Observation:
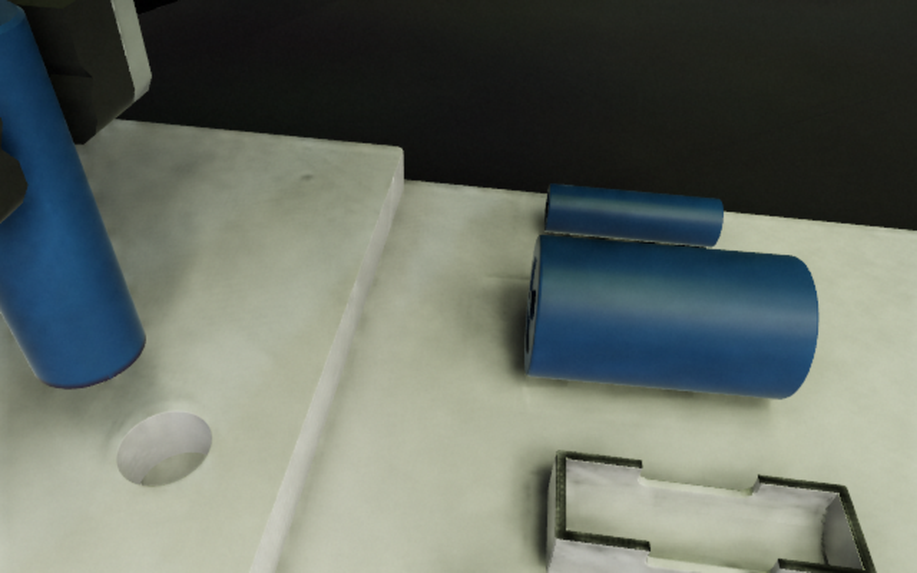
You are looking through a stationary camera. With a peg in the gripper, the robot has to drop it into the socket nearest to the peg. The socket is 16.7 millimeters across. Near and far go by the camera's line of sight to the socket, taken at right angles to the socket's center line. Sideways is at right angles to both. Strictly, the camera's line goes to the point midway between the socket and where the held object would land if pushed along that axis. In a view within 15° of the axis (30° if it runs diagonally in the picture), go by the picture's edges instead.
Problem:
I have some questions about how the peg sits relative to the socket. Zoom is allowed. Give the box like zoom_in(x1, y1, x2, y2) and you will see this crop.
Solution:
zoom_in(0, 73, 500, 573)
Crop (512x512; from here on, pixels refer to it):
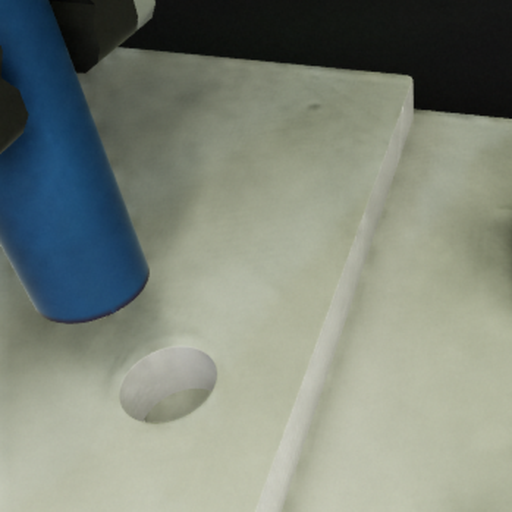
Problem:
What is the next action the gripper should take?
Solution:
Move the peg 5 mm right and 5 mm farther from the camera. Then slide it straight in.
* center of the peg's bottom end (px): (93, 285)
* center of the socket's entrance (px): (168, 382)
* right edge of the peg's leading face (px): (148, 265)
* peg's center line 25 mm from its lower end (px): (28, 143)
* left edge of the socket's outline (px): (120, 403)
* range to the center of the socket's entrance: 14.5 cm
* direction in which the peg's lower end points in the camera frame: [-0.02, 0.77, 0.64]
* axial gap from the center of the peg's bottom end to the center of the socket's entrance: 33 mm
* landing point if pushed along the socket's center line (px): (151, 413)
